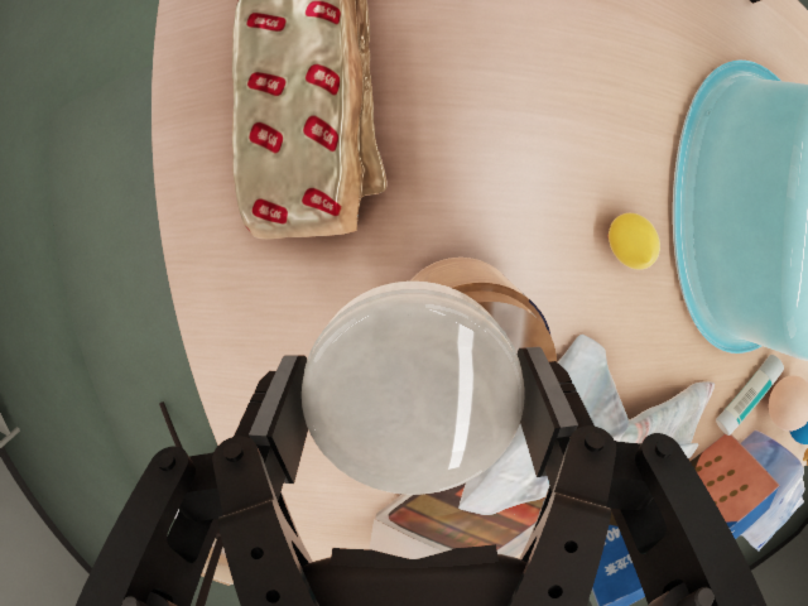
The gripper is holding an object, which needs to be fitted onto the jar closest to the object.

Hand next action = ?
Swing the object's rear end 6° away from the camera, pivoting on its leading end. Move the object 25.0 mm right and 11.5 mm away from the camera. Then push it straight on.
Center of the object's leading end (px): (412,380)
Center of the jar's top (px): (482,377)
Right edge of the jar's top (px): (557,357)
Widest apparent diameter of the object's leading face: 196 px
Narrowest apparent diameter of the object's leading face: 177 px
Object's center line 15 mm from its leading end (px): (413,400)
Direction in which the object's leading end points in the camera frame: [0.02, -0.22, 0.98]
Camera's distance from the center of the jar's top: 13.9 cm
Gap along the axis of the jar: 9.3 mm
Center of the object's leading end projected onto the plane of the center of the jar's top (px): (412,367)
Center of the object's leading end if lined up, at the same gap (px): (487,390)
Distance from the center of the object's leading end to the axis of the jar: 27.5 mm
